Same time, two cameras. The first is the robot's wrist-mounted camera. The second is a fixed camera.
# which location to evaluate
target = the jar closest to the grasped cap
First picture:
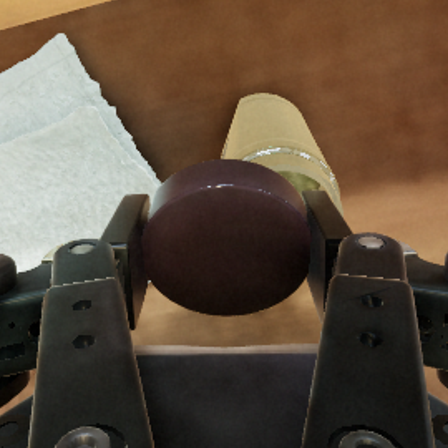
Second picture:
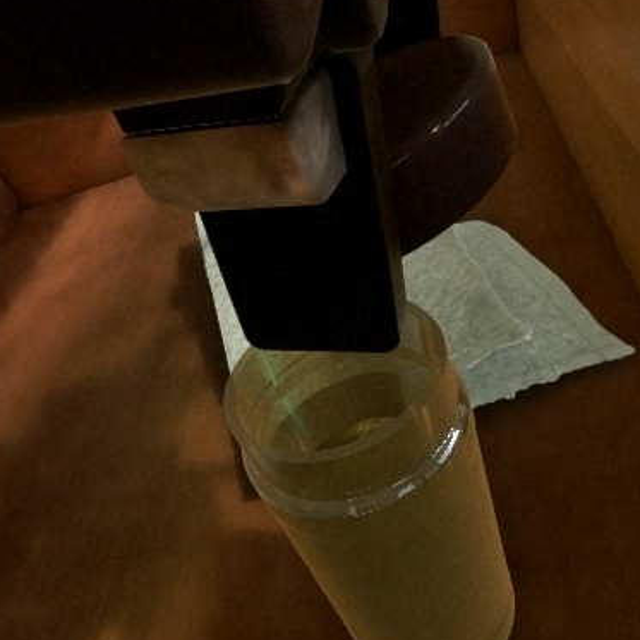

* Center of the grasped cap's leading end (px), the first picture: (225, 227)
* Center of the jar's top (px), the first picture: (281, 221)
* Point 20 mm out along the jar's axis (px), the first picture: (288, 255)
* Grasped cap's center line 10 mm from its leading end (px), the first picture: (226, 252)
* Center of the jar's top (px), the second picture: (329, 368)
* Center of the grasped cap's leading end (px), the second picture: (373, 194)
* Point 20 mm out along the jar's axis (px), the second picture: (289, 270)
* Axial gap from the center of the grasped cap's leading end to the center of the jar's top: 20.5 mm
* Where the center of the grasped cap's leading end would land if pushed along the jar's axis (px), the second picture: (401, 297)
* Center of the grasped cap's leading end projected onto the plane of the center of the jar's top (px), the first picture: (225, 196)
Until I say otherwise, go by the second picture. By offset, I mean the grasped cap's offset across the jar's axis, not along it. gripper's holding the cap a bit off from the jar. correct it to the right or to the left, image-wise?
to the left
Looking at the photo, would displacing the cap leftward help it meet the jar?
Yes
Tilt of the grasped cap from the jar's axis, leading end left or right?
Right
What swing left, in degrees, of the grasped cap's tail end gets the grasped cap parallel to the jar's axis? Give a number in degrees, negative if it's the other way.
-10
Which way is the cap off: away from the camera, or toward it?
away
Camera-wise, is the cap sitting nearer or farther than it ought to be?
farther
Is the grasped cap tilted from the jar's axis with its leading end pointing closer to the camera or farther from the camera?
Closer
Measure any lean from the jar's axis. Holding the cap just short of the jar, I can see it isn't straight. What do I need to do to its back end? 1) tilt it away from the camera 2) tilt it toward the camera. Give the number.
2
